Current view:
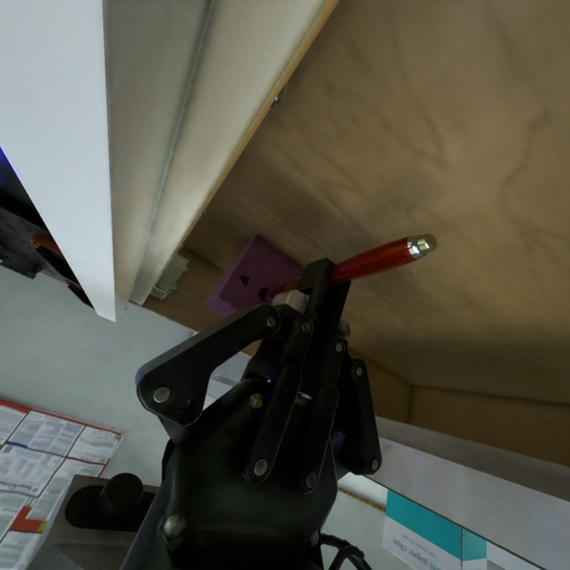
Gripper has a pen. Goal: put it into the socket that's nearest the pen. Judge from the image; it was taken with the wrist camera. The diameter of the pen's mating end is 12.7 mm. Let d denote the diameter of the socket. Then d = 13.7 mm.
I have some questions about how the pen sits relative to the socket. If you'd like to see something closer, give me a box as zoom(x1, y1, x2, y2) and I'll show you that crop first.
zoom(220, 250, 320, 350)
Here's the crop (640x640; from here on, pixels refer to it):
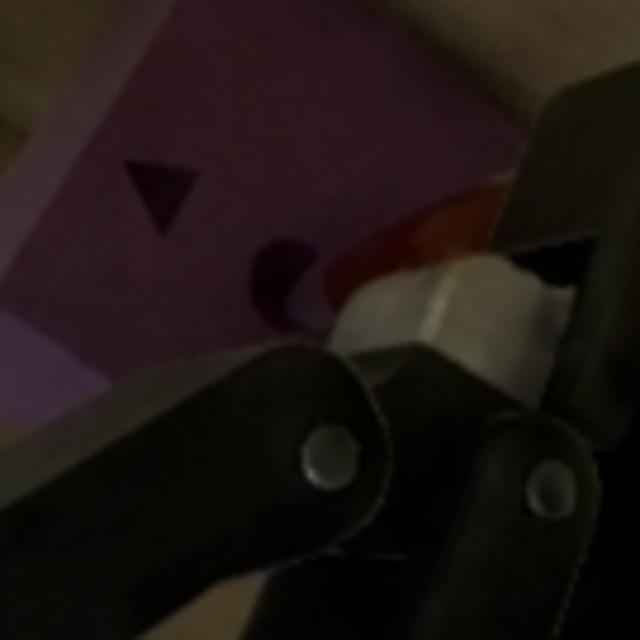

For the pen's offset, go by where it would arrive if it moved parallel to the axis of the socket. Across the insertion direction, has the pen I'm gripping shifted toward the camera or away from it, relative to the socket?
It has shifted toward the camera.

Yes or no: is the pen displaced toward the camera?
Yes

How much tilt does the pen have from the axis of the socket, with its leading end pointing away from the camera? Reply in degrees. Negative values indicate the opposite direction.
0

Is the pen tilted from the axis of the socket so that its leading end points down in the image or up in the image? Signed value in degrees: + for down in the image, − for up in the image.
0
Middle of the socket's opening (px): (292,285)
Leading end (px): (295,307)
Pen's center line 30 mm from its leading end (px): (422,264)
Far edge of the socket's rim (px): (332,272)
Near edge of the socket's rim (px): (251,299)
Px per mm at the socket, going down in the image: 7.3
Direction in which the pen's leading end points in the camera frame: [-0.57, 0.21, 0.80]
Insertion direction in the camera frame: [-0.57, 0.21, 0.80]
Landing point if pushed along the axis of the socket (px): (285,310)
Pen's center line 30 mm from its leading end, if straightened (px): (422,265)
